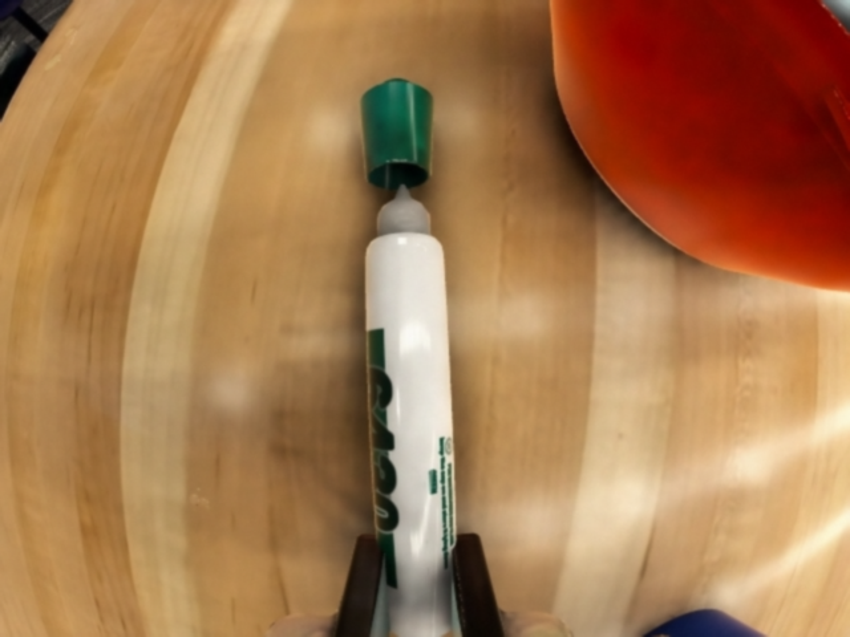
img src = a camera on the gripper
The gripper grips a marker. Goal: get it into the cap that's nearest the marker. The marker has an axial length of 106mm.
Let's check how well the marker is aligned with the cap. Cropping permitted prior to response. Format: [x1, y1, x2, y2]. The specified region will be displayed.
[270, 90, 540, 360]
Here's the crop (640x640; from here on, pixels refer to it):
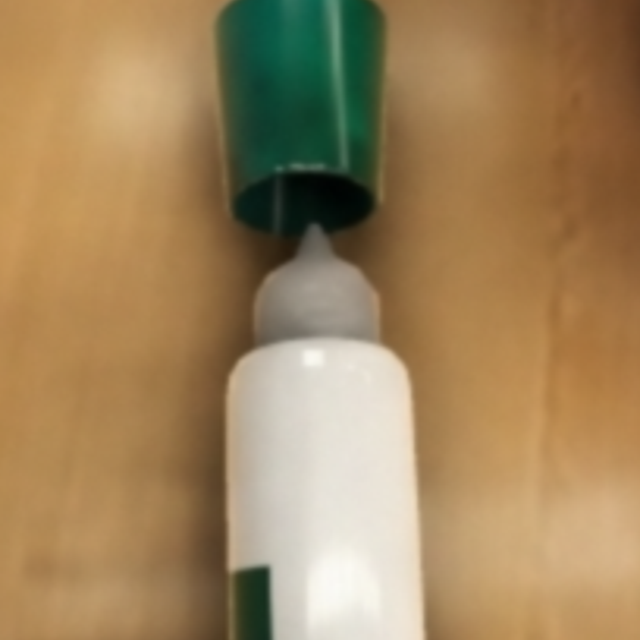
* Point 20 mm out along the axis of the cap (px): (308, 399)
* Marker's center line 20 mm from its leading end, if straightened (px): (320, 418)
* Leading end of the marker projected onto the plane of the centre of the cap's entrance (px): (314, 215)
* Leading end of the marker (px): (314, 226)
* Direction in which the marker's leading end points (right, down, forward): [-0.04, -0.99, 0.13]
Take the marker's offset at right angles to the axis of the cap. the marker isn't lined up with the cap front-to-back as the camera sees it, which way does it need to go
forward, toward the camera
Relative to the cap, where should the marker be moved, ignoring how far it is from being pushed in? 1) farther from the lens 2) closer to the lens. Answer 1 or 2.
2
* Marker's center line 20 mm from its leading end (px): (319, 417)
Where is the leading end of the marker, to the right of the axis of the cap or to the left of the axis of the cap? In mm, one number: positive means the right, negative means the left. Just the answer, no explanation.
1
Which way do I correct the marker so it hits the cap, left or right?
left
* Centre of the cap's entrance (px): (303, 206)
